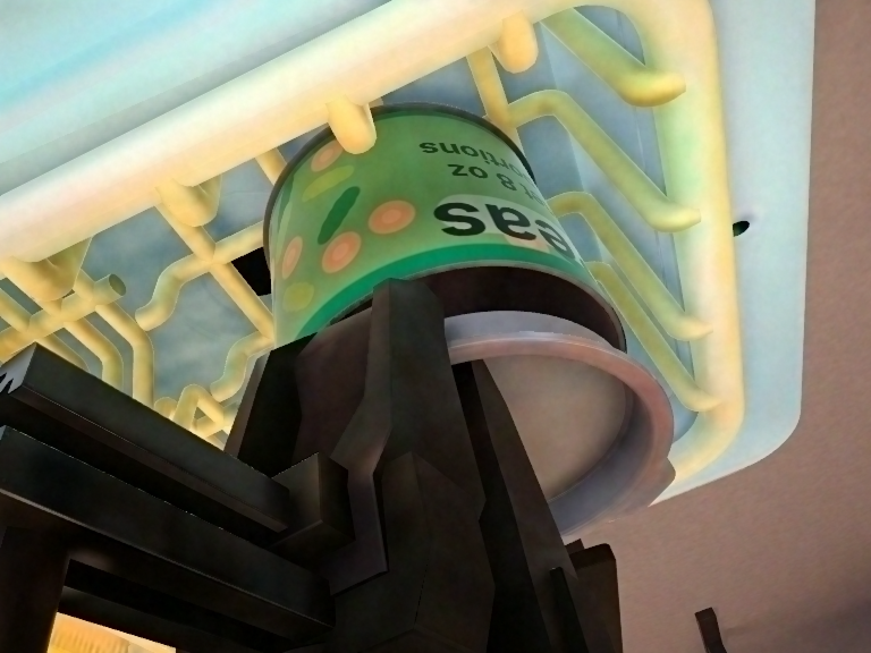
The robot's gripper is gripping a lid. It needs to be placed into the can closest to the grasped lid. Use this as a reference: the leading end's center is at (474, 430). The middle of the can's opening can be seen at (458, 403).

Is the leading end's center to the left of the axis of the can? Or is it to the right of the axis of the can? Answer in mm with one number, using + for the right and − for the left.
1.1

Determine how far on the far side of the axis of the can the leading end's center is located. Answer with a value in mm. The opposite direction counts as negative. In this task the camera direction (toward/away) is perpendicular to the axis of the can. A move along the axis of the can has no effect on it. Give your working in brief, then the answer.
Leading end at (474, 430), can at (458, 403)
Gap along the axis ≈ 3.8 mm
Pushed straight in, it lands at (468, 415)
Its miss has a component of 14.3 px further from the camera
Scale that way ≈ 3.45 px/mm
Offset = 14.3 / 3.45 = 4.1 mm
=> 4.1

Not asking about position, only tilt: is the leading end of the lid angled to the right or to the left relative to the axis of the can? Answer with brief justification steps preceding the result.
Leading end at (474, 430)
10 mm back along its center line: (485, 477)
If it were straight, that would be at (488, 476)
The difference has a component of 3.8 px to the left
At about 5.87 px/mm, that's 3.8 / 5.87 = 0.6 mm
Its rear end leans asin(0.6 / 10) = 3° that way, so its leading end points to the right
=> right
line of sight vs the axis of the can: 51°
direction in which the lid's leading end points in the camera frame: [-0.15, -0.68, 0.72]
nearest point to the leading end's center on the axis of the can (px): (463, 419)
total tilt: 4°
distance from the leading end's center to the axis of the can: 4.3 mm
